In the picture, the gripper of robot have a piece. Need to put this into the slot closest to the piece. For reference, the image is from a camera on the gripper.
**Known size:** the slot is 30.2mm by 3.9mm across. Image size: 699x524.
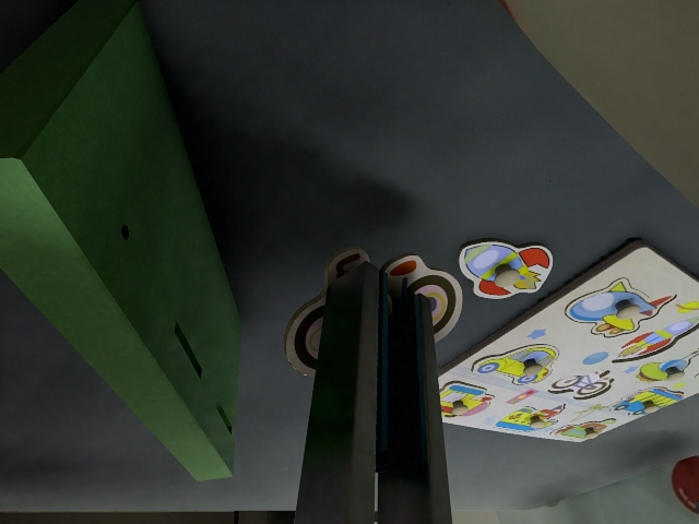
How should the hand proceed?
Tilt the piece's rear end 8 degrees toward the bottom of the picture and 13 degrees nearer to the camera, pivoting on its leading end. Twist it 28 degrees anticlockwise, as seen from its rear end. Move the piece 2.1 mm toward the top of the picture and 2.7 mm nearer to the camera. Then guide it straight in.
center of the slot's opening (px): (189, 352)
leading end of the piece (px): (284, 348)
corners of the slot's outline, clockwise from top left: (176, 320), (201, 369), (200, 379), (174, 331)
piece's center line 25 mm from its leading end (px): (353, 331)
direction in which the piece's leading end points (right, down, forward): [-0.93, 0.18, -0.34]
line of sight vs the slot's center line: 73 degrees
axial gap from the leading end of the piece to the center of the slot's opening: 30.4 mm
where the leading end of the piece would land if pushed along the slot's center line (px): (192, 358)
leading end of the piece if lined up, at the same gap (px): (283, 342)
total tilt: 15 degrees
